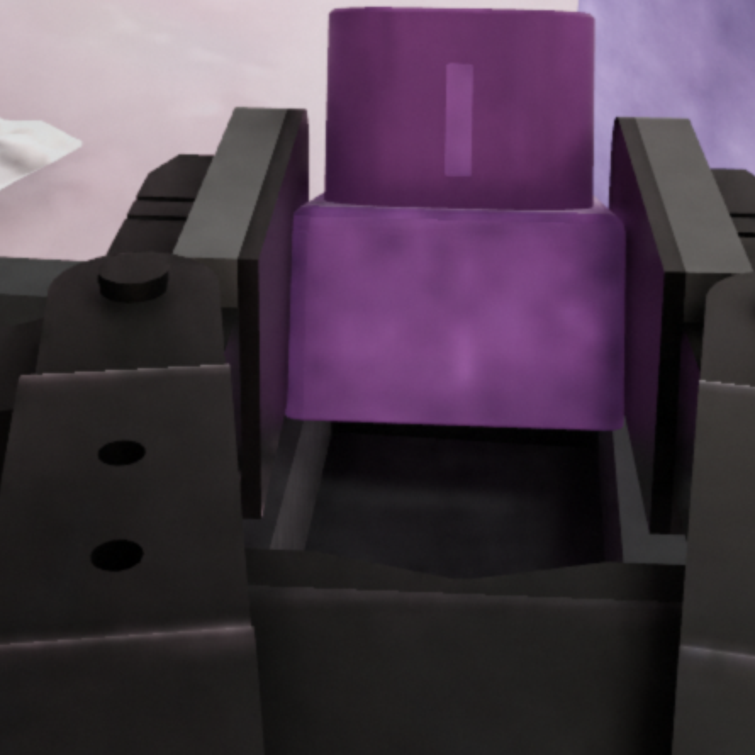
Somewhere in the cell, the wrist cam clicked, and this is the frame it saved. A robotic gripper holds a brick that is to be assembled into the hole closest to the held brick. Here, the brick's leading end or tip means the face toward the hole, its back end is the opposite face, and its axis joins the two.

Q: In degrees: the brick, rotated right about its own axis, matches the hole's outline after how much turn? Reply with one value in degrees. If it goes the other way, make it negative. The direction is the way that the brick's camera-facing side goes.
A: -1
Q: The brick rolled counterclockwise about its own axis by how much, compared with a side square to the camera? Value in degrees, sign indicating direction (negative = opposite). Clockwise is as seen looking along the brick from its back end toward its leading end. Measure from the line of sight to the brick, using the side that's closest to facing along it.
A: -1
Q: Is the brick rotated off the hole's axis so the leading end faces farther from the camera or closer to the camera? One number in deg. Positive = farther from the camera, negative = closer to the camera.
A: -19
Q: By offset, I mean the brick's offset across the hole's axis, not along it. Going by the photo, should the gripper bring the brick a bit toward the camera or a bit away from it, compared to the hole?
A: A bit toward the camera, 0.7 mm.
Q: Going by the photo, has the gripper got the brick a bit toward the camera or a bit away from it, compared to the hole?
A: A bit away from the camera, 0.7 mm.
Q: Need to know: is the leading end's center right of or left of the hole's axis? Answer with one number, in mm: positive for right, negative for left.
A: 0.1
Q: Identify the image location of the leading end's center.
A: (457, 366)
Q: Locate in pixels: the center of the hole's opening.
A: (454, 462)
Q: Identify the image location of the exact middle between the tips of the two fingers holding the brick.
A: (458, 234)
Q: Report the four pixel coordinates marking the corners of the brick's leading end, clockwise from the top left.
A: (342, 321), (582, 329), (625, 432), (282, 420)
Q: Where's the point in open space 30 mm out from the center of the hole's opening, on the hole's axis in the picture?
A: (461, 201)
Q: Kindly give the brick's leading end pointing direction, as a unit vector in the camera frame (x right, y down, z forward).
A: [-0.02, 1.00, -0.08]
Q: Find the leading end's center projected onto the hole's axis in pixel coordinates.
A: (457, 369)
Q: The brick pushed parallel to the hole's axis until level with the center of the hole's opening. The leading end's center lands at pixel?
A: (455, 458)
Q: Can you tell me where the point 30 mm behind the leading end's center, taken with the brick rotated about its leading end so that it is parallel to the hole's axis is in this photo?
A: (465, 99)
